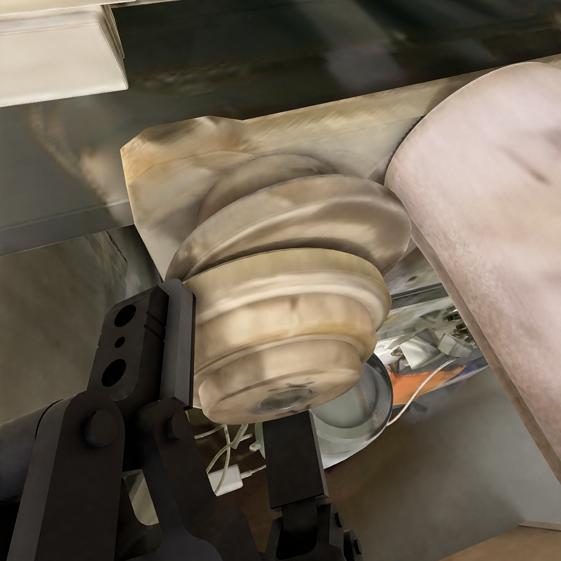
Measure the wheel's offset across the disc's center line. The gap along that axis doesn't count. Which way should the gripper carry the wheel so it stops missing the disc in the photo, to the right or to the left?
It should carry it to the right.
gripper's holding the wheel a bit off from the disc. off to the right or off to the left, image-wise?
to the left
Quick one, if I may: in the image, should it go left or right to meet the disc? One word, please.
right
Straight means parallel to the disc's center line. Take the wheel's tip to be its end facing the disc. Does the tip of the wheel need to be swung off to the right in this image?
No.
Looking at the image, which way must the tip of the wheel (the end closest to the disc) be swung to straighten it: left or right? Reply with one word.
left
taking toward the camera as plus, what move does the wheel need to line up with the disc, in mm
+11.6 mm
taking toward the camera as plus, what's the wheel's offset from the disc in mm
-11.6 mm
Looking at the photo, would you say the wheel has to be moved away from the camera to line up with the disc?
No
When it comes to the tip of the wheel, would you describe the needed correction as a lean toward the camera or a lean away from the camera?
Toward
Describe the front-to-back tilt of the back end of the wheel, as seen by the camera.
Leaning toward the camera
